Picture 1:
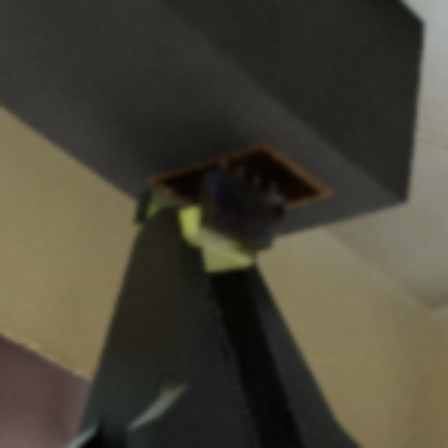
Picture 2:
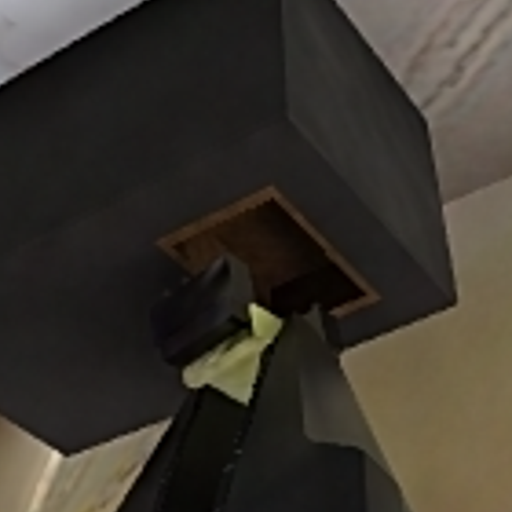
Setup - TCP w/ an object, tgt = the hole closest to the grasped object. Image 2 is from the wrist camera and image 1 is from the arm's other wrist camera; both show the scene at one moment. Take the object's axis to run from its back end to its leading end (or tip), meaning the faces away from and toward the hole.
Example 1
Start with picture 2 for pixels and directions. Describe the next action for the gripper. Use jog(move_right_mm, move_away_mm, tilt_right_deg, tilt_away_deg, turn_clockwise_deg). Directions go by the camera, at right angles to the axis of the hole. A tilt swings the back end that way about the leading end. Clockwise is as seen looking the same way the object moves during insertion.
jog(3.0, -2.5, -8, -1, 8)

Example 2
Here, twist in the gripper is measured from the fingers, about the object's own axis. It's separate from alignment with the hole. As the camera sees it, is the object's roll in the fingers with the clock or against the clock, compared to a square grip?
against the clock

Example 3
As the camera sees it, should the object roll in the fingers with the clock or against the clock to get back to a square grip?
with the clock

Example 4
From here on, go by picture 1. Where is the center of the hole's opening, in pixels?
(239, 187)

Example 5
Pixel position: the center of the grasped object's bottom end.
(214, 183)

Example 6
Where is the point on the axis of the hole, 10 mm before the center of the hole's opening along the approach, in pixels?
(224, 256)

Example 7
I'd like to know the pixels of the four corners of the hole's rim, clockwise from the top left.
(158, 180), (262, 148), (322, 194), (218, 222)

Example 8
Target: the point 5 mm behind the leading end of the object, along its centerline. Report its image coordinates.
(206, 220)

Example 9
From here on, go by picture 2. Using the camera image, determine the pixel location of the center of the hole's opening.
(272, 271)

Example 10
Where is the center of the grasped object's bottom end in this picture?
(242, 298)

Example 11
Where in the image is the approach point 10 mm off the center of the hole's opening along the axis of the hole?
(275, 353)

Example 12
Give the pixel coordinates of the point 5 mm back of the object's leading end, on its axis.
(250, 338)

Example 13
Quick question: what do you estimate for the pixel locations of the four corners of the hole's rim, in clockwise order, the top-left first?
(171, 246), (272, 198), (367, 295), (272, 334)

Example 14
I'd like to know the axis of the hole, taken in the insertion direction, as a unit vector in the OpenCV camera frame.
[-0.03, -0.75, 0.66]

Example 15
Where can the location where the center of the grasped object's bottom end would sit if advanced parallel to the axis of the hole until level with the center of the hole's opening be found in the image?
(242, 287)

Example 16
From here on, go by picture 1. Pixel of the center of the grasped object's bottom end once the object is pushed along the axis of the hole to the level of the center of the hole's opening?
(216, 174)
